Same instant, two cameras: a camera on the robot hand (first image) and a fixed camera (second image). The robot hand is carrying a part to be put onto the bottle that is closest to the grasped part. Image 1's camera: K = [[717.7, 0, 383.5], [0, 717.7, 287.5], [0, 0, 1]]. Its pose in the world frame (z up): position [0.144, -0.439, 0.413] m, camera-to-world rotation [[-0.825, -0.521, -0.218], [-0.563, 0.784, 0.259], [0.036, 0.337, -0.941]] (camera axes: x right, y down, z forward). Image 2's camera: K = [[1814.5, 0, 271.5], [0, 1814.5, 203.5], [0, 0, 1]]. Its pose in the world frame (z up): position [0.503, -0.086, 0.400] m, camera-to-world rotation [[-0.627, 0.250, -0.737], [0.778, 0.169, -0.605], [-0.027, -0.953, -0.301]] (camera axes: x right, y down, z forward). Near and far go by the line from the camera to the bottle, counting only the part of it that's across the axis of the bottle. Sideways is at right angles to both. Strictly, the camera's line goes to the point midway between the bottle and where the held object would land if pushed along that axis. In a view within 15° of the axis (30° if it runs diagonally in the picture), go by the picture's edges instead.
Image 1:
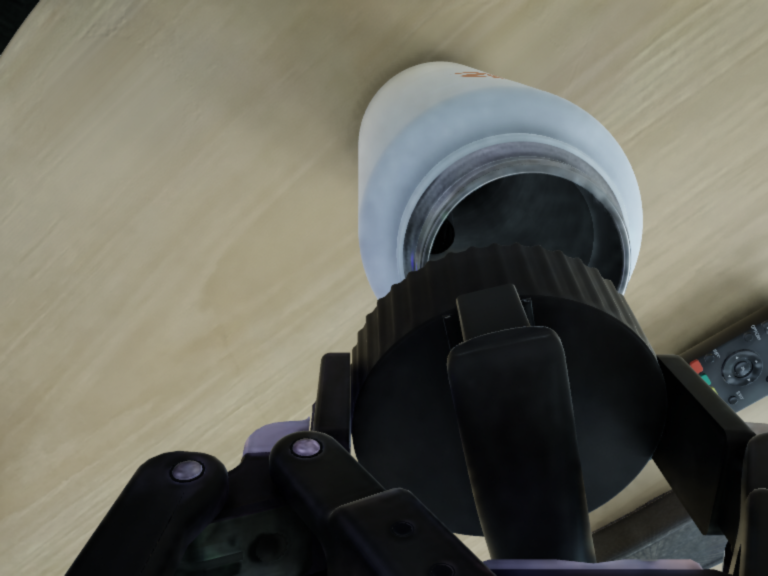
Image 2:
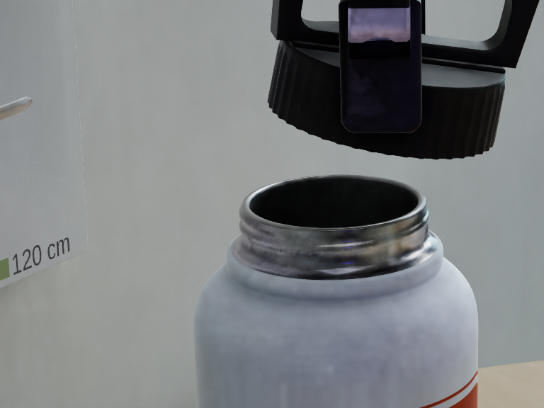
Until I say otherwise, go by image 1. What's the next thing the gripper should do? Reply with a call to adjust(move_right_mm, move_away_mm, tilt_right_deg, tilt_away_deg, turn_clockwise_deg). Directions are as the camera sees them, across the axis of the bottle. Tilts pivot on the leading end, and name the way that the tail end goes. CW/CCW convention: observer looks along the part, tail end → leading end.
adjust(19.0, -6.9, 6, -10, 0)

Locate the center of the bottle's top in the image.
(526, 270)

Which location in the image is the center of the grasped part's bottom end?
(493, 369)

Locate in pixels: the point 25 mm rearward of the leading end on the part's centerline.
(512, 443)

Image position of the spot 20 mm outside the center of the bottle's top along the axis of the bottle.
(544, 296)

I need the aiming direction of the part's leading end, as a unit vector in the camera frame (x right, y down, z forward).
[-0.02, -0.51, 0.86]

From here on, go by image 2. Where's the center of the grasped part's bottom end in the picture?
(380, 121)

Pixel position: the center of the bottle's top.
(333, 200)

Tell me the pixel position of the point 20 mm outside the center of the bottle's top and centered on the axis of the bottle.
(332, 138)

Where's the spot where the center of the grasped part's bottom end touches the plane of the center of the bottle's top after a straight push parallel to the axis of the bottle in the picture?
(381, 212)

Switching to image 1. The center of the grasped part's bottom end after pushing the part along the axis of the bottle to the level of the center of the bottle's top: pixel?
(475, 323)

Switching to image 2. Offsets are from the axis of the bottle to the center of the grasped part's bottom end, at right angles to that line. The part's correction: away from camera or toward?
Away from the camera.

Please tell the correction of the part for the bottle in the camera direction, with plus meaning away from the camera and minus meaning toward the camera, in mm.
+13.8 mm
